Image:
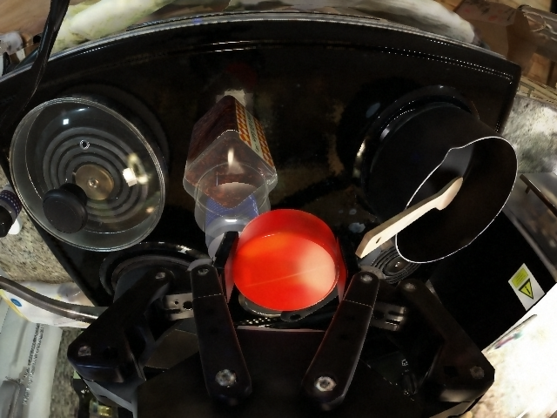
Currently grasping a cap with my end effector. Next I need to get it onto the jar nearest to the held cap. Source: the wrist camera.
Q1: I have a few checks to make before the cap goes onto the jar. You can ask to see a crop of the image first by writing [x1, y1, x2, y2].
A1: [110, 70, 400, 360]
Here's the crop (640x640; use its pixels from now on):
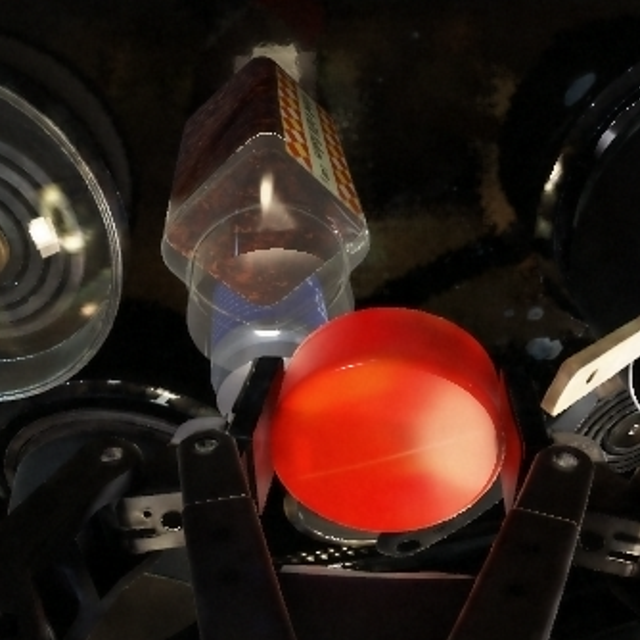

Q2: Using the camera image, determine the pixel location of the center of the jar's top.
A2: [271, 318]

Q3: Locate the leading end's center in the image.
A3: [390, 399]

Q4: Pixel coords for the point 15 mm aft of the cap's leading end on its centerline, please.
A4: [388, 437]

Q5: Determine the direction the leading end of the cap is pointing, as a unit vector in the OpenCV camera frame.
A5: [0.06, -0.47, 0.88]

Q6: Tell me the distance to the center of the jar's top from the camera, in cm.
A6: 18.4 cm

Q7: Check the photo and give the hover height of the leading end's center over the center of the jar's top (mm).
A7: 37

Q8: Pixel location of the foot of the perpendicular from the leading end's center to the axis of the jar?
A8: [281, 413]

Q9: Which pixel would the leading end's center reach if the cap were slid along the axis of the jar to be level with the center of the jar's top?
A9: [365, 308]

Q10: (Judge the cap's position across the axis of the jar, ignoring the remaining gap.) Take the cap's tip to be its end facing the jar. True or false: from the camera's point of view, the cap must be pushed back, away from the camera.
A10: False

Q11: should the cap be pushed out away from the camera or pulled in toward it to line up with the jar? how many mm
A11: pulled in toward the camera, 3 mm

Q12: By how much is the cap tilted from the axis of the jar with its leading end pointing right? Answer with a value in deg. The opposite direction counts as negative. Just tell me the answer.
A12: +13

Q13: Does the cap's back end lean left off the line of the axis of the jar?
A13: yes

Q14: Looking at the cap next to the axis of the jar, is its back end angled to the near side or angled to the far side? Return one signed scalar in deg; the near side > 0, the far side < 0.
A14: +14
